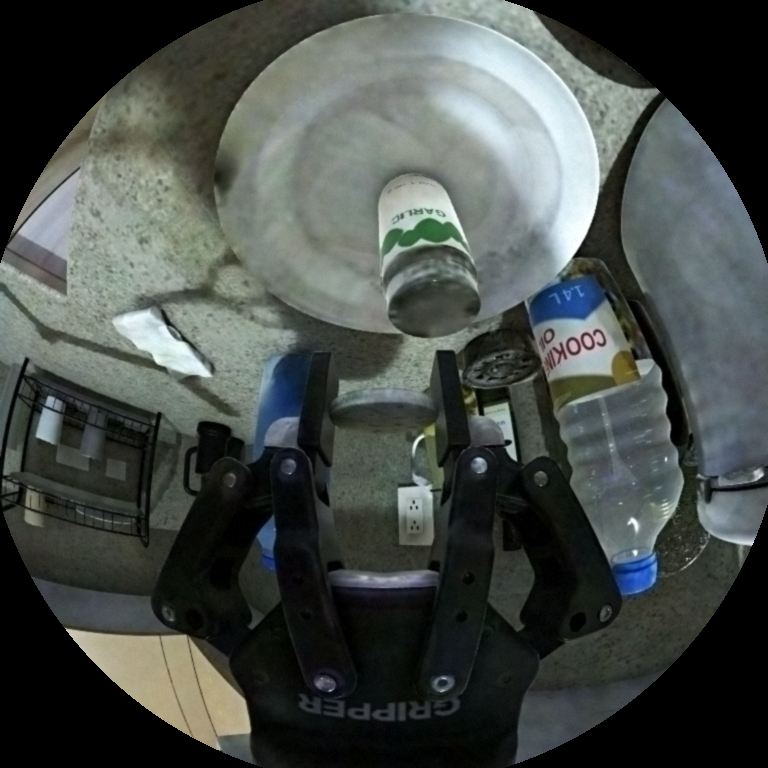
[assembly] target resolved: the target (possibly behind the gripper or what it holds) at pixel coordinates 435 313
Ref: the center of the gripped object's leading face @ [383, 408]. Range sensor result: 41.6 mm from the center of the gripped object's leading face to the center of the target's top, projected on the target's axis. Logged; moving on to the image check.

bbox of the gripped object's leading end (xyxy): [328, 386, 438, 423]
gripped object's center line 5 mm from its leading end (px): [383, 421]
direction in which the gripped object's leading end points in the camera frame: [-0.01, -0.91, 0.41]
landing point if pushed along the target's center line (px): [381, 314]
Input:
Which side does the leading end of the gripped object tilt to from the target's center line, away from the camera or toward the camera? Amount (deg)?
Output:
0 degrees
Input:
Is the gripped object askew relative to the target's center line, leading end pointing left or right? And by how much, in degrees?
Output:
right, 1 degree
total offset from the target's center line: 2.33 cm
